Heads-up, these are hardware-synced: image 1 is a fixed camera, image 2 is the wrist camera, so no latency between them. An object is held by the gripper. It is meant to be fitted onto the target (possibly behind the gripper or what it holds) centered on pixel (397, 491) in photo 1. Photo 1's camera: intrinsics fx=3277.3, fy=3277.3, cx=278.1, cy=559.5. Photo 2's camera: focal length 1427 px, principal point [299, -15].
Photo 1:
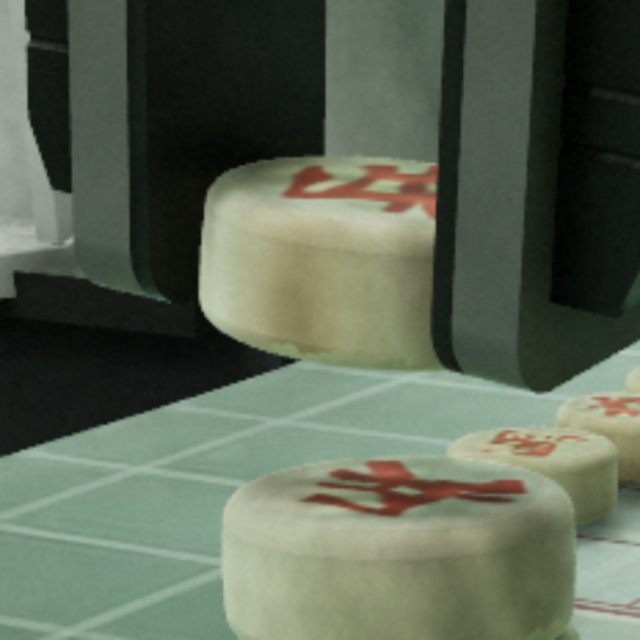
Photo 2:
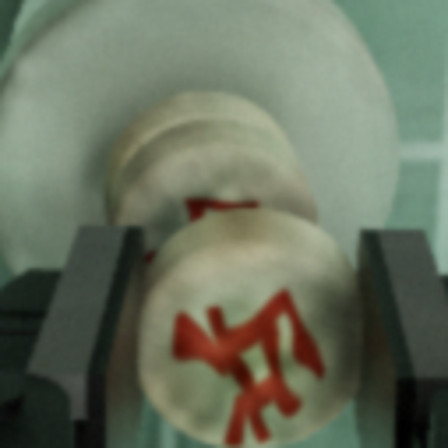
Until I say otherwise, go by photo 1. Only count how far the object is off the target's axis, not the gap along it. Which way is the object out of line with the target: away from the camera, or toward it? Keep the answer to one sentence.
It is out of line away from the camera.

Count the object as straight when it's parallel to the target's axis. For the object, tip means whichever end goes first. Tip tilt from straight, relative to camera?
4° away from the camera.

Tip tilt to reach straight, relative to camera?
4° toward the camera.

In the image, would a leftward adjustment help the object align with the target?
No

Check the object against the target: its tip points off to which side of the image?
Left
